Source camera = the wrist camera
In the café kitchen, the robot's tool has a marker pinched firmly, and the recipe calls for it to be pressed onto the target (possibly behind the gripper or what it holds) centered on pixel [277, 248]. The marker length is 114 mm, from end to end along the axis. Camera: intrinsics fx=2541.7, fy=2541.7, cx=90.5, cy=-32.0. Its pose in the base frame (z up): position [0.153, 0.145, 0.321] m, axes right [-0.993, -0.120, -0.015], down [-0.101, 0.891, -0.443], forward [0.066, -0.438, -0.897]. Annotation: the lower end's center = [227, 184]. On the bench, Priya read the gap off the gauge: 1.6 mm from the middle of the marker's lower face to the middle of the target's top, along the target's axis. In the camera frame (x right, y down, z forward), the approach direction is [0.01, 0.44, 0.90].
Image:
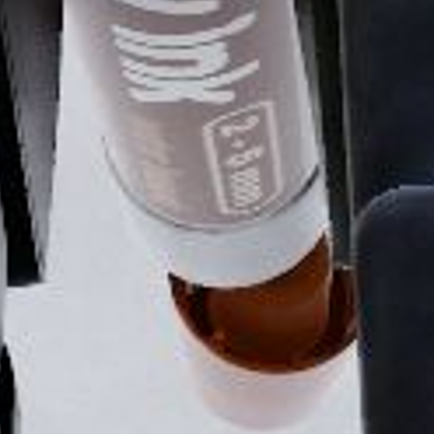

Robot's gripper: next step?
Swing the marker's tail end 5 degrees to the right and 5 degrees away from the viewer, pivoting on its lower end. Move the marker 4.7 mm to the right and 4.5 mm toward the viewer. Then push it straight on.

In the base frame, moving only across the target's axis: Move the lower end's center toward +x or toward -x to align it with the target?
-x

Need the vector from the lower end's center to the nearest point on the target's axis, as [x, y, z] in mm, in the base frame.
[-4.6, 4.6, 0.0]

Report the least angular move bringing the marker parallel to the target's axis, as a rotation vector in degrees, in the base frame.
[5, -5, 0]
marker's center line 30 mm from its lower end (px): [204, 60]
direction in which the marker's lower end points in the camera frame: [0.11, 0.38, 0.92]
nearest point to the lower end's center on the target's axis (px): [278, 241]
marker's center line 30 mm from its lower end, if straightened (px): [241, 33]
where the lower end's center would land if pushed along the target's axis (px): [227, 191]
